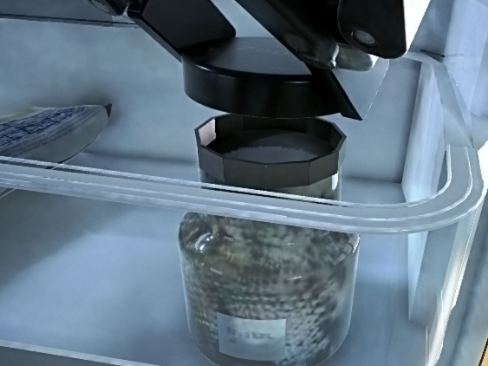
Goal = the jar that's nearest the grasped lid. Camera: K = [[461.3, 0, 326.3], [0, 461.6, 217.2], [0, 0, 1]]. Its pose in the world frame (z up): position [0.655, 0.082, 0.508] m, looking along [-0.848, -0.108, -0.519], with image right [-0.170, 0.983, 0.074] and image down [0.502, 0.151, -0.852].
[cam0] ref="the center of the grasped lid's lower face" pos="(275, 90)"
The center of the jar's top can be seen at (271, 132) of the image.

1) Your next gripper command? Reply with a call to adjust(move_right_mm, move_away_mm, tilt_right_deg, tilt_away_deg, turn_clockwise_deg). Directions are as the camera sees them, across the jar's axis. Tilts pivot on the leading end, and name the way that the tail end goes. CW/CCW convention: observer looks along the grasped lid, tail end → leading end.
adjust(-1.1, -1.7, 0, -1, 0)
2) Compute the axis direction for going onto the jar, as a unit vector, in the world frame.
[0.00, 0.00, -1.00]
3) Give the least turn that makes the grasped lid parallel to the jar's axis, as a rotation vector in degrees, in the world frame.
[0, 1, 0]
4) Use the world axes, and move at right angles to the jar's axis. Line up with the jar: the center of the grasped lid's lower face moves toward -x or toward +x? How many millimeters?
2.0 mm +x
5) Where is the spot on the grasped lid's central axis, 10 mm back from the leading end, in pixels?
(275, 59)
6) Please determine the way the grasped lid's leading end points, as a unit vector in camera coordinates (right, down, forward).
[-0.07, 0.86, 0.51]
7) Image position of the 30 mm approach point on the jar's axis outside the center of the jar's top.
(272, 41)
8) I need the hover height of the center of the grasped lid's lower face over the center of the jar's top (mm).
14.4
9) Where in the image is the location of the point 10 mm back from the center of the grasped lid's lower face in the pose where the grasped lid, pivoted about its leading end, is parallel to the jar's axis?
(275, 59)
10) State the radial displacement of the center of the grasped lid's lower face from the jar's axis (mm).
2.1
